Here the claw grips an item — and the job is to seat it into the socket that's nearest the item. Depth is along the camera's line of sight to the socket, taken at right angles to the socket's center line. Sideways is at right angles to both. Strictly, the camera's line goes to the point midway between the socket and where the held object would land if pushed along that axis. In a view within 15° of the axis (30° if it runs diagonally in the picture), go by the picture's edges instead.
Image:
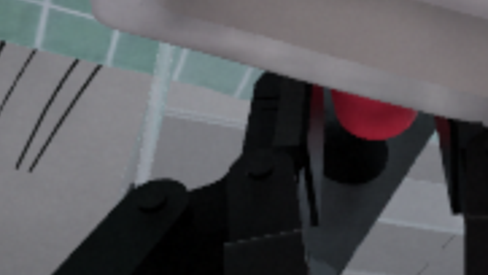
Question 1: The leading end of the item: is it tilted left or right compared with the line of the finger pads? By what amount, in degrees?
Unclear from this view: somewhere between 21° left and 41° right. A closer look or another angle would help.
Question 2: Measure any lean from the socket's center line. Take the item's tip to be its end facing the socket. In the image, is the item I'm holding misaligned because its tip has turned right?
Yes
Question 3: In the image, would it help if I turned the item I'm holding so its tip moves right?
No
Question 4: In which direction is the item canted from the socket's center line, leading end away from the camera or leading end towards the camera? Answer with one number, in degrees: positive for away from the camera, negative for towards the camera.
+10
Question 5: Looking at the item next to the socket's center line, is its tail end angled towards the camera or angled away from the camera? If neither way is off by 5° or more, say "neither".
Towards
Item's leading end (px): (376, 108)
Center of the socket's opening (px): (345, 145)
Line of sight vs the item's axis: 36°
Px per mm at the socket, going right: 3.7
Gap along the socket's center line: 19 mm
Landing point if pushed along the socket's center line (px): (353, 151)
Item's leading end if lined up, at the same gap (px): (368, 102)
